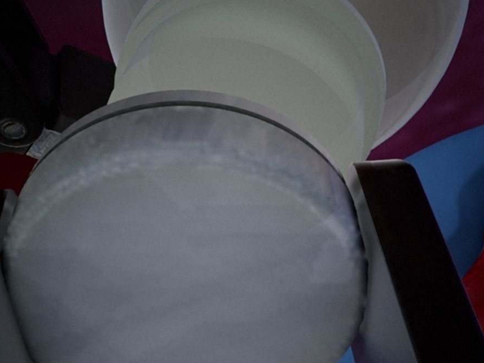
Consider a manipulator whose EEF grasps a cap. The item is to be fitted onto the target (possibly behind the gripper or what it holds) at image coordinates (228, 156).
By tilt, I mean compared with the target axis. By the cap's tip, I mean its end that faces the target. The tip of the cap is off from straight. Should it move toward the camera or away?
toward

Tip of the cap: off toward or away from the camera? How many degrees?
Away, 9°

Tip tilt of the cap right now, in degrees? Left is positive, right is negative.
+10°

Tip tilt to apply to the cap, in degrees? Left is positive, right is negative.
-10°

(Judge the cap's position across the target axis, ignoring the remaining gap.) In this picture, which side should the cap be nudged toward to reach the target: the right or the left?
It should be nudged toward the right.

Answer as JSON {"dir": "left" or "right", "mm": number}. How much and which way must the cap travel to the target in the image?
{"dir": "right", "mm": 1.7}

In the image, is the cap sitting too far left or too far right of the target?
Left
